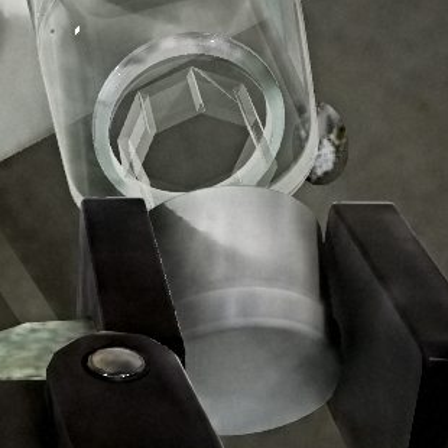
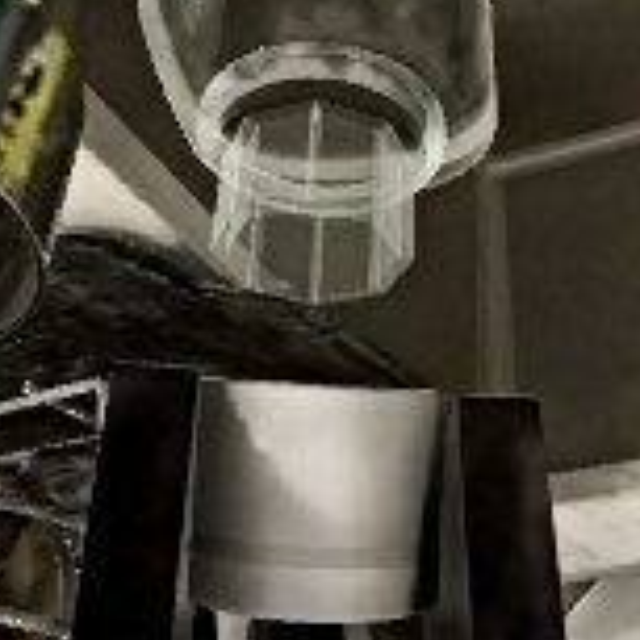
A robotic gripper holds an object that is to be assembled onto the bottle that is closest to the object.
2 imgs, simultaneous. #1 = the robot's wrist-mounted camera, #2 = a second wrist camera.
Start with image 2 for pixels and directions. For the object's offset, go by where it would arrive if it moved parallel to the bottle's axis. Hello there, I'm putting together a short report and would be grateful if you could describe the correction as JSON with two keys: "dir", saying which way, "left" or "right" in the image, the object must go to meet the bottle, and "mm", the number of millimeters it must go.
{"dir": "left", "mm": 1.2}
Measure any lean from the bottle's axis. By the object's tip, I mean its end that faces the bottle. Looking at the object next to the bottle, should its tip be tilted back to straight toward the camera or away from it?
Its tip should be tilted back away from the camera.
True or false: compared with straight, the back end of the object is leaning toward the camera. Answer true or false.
false
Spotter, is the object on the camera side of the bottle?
No
